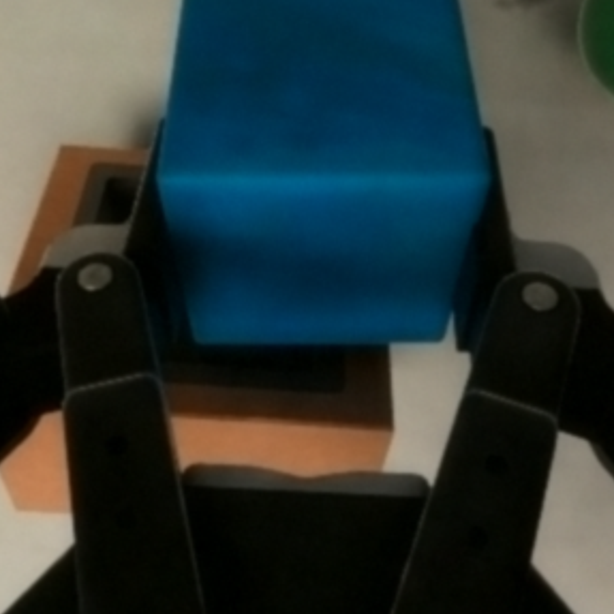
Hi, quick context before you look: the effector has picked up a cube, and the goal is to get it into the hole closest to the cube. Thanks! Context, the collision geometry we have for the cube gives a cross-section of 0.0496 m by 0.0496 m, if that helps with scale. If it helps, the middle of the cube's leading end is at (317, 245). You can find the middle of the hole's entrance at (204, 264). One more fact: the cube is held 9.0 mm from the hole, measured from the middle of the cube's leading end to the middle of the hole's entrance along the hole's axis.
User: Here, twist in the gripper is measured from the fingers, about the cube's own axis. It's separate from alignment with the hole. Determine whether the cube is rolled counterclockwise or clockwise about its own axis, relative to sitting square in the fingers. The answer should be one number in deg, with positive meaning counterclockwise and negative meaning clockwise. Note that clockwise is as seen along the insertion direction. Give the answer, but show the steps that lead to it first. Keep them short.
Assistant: Across its leading end, its midline runs from (203, 245) to (432, 245)
Square in the fingers, that would run from (203, 240) to (432, 250)
So it's rolled about 3° counterclockwise
So: 3
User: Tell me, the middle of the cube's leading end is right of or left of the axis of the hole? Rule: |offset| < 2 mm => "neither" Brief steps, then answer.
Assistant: Leading end at (317, 245), hole at (204, 264)
Gap along the axis ≈ 9.0 mm
Pushed straight in, it lands at (313, 272)
Its miss has a component of 109.9 px right
Scale that way ≈ 4.47 px/mm
Offset = 109.9 / 4.47 = 24.6 mm
So: Right
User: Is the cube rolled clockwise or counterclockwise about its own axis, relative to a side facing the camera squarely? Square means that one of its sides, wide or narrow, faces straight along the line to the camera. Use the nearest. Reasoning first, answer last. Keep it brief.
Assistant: Across its leading end, its midline runs from (203, 245) to (432, 245)
Square to the camera, that would run from (203, 243) to (432, 248)
So it's rolled about 2° counterclockwise
So: Counterclockwise
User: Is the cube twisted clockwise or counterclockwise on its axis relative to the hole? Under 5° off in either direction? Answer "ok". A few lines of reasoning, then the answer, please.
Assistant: Across its leading end, its midline runs from (203, 245) to (432, 245)
Matched to the hole, that would run from (203, 243) to (432, 248)
So it's rolled about 2° counterclockwise
So: ok
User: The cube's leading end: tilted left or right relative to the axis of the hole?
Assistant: Right
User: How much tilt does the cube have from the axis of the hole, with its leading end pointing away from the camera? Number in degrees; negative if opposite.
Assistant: 6
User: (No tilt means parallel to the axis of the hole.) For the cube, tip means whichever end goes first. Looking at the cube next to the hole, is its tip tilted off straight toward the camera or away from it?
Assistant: Its tip is tilted off away from the camera.
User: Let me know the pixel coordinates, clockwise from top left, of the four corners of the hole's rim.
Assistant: (107, 176), (323, 192), (321, 372), (56, 354)
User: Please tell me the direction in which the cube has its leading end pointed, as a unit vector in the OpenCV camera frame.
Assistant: [0.01, 0.57, 0.82]
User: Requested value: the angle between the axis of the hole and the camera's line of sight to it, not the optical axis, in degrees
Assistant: 41°
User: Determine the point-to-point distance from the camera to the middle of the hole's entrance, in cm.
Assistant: 17.5 cm
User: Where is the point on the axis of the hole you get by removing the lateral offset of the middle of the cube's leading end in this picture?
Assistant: (203, 237)
